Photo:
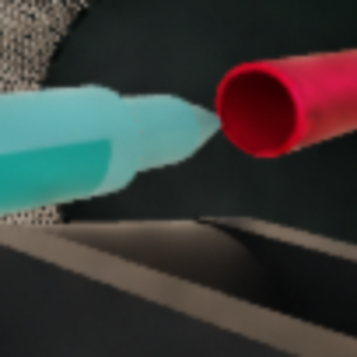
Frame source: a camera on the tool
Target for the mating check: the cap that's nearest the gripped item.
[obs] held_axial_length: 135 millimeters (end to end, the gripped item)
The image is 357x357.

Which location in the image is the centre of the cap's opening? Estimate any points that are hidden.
(257, 110)
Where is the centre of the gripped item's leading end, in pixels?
(213, 122)
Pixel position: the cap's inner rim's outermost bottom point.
(269, 150)
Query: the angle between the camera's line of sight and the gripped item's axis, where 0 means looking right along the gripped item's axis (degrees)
28°
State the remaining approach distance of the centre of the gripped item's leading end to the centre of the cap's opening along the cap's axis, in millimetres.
6.0 mm
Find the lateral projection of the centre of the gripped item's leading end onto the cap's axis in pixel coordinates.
(237, 114)
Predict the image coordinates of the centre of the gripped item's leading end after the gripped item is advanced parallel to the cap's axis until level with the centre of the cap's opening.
(233, 117)
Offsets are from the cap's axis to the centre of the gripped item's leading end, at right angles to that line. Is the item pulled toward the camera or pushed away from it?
pushed
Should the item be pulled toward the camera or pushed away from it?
pulled
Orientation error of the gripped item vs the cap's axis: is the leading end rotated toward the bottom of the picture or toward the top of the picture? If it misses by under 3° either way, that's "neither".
neither
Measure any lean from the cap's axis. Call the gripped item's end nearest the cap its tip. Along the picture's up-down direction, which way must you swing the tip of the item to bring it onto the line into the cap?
Upward
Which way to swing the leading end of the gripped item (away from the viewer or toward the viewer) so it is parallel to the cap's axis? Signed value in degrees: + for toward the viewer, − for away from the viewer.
7
